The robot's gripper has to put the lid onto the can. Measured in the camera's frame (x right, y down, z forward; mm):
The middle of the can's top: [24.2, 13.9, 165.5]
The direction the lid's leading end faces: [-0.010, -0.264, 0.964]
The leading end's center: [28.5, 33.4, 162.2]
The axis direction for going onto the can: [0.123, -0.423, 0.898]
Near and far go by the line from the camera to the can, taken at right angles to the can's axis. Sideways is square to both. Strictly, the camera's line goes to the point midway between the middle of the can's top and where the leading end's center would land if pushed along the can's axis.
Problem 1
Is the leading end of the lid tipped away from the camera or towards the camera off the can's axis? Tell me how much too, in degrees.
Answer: away, 9 deg

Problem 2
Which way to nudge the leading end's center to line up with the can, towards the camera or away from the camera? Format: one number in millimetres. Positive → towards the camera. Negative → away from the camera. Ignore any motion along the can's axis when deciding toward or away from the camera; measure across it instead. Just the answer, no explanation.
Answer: 16.7

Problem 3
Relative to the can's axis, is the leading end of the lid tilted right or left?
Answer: left

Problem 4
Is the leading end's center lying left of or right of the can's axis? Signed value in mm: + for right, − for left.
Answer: 4.0
